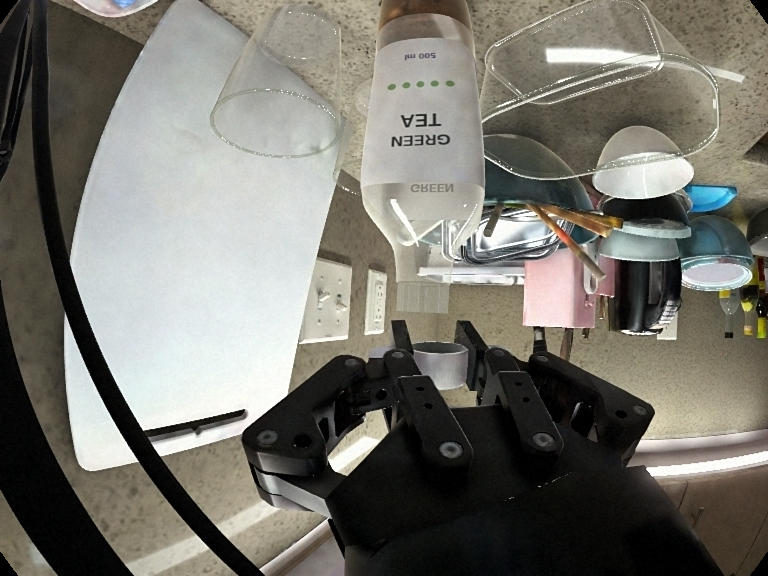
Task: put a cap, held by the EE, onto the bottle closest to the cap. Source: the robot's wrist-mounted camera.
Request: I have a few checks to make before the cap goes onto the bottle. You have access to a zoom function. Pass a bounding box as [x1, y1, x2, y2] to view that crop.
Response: [340, 280, 500, 440]
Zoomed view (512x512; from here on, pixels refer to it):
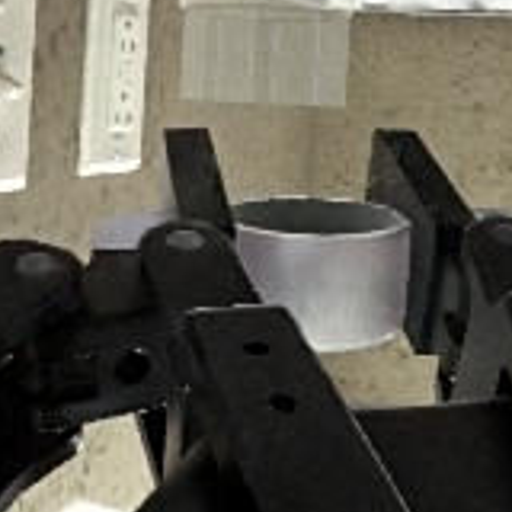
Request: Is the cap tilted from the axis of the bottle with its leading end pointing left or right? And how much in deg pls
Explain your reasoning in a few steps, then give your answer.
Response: Leading end at [311, 215]
10 mm back along its center line: [307, 279]
If it were straight, that would be at [306, 280]
The difference has a component of 1.3 px right
At about 6.58 px/mm, that's 1.3 / 6.58 = 0.2 mm
Its rear end leans asin(0.2 / 10) = 1° that way, so its leading end points left
=> 1 deg left
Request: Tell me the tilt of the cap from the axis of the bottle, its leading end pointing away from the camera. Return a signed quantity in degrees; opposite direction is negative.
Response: -5
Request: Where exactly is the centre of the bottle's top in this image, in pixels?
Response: [261, 103]
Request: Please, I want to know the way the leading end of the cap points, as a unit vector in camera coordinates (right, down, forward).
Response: [0.03, -1.00, -0.02]
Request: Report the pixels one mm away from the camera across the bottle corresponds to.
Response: 0.2
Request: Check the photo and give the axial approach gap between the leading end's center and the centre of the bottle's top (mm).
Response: 16.4
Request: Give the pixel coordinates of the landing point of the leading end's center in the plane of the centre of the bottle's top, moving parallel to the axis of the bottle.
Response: [318, 106]
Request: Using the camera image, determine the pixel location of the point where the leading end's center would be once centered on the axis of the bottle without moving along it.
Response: [254, 211]
